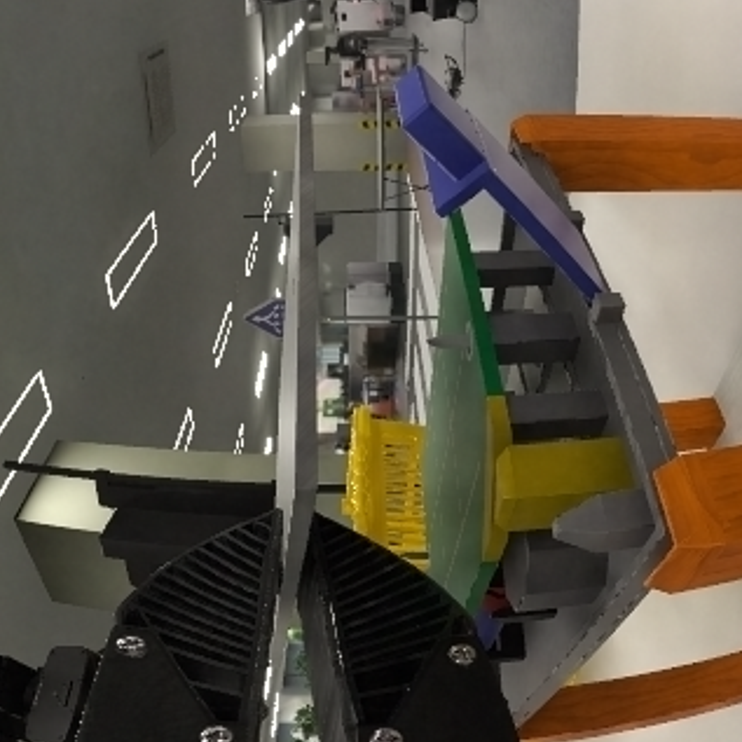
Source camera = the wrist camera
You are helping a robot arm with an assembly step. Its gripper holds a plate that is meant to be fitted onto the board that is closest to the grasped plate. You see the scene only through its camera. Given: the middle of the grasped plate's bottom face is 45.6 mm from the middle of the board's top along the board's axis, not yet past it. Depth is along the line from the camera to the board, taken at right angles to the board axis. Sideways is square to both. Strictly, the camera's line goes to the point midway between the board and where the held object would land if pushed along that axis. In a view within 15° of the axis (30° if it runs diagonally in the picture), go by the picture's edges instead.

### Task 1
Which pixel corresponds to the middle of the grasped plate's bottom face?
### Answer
(296, 410)
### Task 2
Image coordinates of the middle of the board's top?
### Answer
(446, 473)
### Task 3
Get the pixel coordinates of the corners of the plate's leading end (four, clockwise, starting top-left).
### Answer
(311, 94), (318, 489), (280, 668), (288, 382)
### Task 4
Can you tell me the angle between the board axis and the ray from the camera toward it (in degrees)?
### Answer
82°
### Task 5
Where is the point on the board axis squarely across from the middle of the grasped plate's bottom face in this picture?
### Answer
(296, 474)
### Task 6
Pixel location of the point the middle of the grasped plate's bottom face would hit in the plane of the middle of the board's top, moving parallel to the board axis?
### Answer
(448, 409)
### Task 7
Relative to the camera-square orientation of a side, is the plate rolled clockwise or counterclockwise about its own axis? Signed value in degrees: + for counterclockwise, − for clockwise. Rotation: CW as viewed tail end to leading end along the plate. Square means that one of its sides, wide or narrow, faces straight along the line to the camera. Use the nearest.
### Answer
34
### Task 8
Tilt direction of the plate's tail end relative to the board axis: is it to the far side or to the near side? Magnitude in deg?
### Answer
near side, 8°
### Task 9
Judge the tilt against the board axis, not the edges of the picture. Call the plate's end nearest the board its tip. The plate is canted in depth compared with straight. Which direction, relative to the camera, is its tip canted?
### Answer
Away from the camera
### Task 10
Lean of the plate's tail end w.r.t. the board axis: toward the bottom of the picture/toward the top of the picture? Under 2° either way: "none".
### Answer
none
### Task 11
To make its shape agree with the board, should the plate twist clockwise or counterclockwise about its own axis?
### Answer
counterclockwise
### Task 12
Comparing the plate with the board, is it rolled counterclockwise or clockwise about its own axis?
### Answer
clockwise
